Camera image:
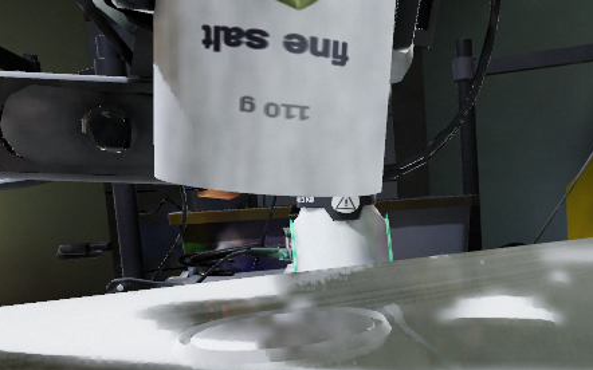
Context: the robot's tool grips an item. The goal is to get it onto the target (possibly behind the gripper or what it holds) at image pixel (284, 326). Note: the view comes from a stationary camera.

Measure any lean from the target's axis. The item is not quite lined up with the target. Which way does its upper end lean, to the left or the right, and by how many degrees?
To the right, 6.9°

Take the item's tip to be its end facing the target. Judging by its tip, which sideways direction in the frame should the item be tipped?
Right

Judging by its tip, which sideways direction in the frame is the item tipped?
Left

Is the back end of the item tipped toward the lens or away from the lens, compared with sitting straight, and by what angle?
Toward the lens, 8.0°
